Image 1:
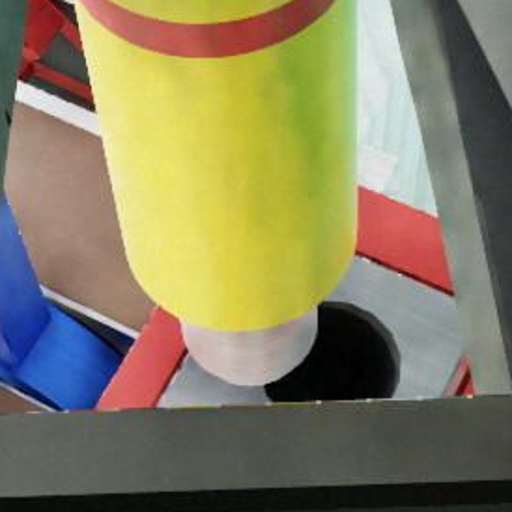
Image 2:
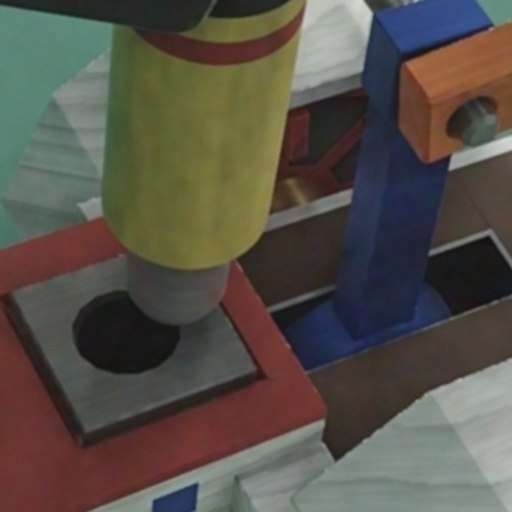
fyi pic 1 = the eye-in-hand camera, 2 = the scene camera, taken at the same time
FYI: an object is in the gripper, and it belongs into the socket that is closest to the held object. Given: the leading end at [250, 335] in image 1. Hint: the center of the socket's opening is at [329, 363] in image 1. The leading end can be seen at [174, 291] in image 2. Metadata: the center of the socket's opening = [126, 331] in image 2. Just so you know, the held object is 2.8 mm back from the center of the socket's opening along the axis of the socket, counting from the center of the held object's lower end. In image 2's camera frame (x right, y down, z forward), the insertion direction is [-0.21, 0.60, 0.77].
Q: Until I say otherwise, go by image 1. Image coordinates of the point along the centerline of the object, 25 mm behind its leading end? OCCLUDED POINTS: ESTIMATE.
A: [237, 207]

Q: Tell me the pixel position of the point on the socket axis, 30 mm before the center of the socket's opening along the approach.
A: [319, 223]

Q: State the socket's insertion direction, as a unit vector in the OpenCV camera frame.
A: [0.11, 0.56, 0.82]

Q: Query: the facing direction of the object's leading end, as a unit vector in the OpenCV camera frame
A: [0.09, 0.60, 0.79]

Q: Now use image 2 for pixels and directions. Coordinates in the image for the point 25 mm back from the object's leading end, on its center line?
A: [187, 184]

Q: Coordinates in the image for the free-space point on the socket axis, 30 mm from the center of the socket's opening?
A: [132, 195]

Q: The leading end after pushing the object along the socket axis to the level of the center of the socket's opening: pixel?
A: [173, 302]

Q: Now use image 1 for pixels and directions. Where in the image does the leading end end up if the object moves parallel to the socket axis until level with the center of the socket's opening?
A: [252, 347]

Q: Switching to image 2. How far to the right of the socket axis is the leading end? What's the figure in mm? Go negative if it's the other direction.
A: 6

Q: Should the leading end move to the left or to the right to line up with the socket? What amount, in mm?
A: 6 mm left

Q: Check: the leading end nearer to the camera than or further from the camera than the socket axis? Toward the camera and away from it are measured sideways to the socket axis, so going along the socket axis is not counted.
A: Further

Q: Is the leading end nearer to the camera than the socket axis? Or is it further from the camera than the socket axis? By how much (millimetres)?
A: 5 mm further

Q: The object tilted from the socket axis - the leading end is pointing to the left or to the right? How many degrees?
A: 2° left

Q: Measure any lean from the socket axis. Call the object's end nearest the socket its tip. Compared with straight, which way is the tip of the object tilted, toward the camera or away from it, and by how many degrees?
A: Away from the camera, 2°

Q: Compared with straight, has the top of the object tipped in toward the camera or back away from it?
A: It has tipped 2 degrees in toward the camera.

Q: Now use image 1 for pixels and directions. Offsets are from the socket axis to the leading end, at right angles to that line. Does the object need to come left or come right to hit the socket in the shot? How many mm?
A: Right, 8 mm

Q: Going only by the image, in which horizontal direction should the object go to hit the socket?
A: Rightward
